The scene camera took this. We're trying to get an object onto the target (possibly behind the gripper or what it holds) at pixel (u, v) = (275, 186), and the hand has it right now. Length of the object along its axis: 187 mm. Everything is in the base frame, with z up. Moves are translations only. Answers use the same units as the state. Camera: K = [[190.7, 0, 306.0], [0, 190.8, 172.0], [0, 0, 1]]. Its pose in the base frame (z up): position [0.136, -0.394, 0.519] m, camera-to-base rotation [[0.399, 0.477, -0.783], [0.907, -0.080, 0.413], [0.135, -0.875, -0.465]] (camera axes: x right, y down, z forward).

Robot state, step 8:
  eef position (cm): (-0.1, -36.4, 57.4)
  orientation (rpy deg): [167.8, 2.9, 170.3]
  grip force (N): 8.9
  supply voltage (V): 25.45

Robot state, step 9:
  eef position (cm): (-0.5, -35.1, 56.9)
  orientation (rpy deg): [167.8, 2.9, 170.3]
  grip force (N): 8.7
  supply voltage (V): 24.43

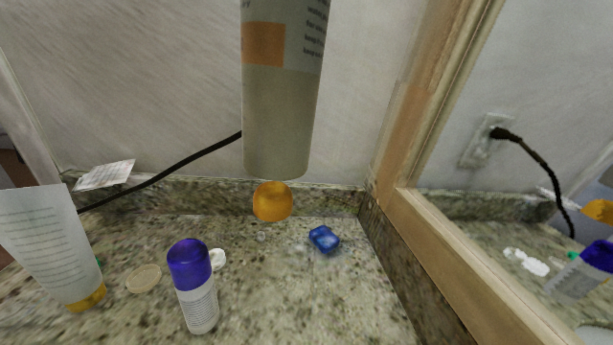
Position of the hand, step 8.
(-0.1, -36.4, 57.4)

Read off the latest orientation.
[167.8, 2.9, 170.3]
